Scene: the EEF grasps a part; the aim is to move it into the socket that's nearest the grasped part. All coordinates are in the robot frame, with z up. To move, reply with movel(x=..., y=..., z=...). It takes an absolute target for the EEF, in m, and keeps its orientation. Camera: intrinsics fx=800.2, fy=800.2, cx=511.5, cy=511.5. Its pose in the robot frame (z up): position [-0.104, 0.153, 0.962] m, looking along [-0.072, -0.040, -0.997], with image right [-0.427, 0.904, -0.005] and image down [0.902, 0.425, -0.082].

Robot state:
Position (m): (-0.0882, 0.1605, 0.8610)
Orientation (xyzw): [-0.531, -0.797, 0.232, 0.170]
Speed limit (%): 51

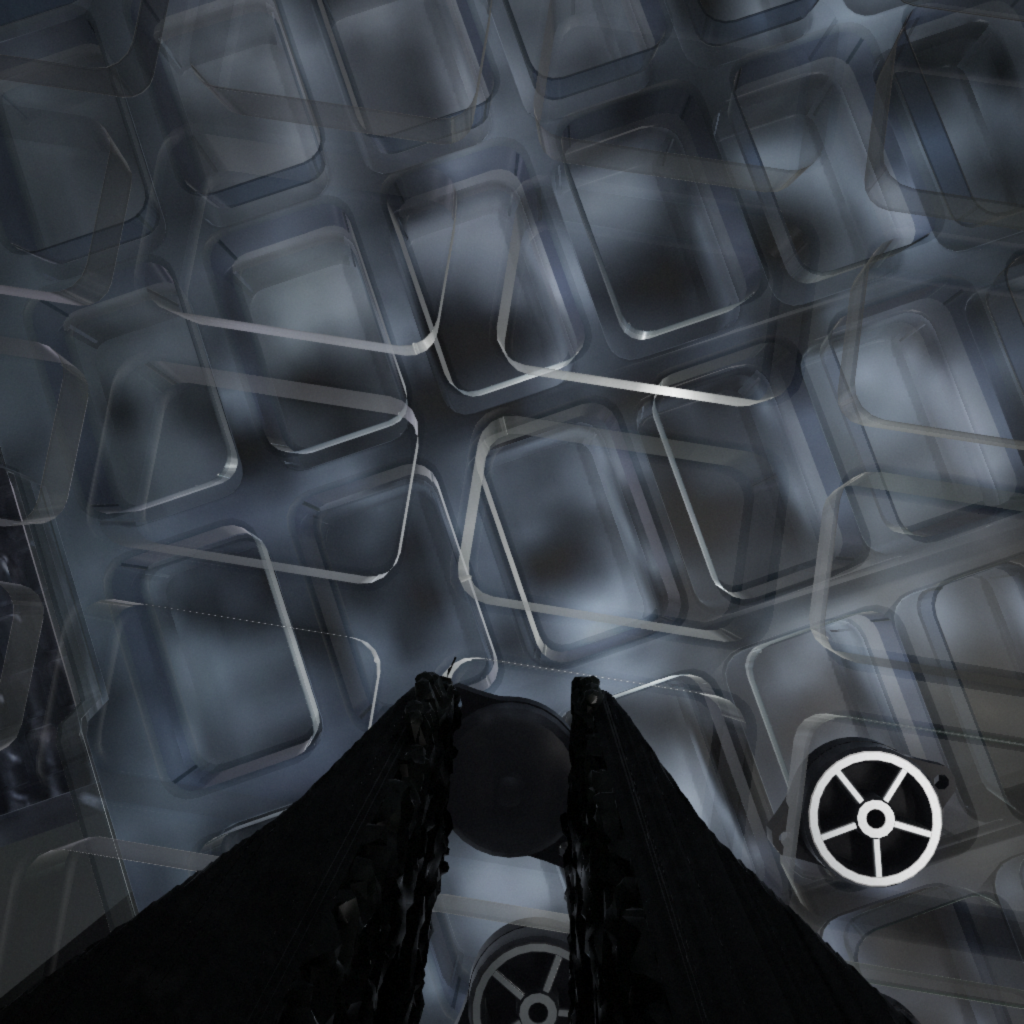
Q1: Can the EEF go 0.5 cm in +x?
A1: movel(x=-0.0832, y=0.1605, z=0.8610)

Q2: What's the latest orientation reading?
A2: [-0.531, -0.797, 0.232, 0.170]

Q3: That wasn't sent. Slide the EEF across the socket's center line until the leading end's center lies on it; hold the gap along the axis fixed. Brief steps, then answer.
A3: Now at (-0.0882, 0.1605, 0.8610)
Move by (-0.0030, 0.0091, 0.0000)
x: -0.0882 - 0.0030 = -0.0912
y: 0.1605 + 0.0091 = 0.1696
z: 0.8610 + 0.0000 = 0.8610
Final answer: movel(x=-0.0912, y=0.1696, z=0.8610)
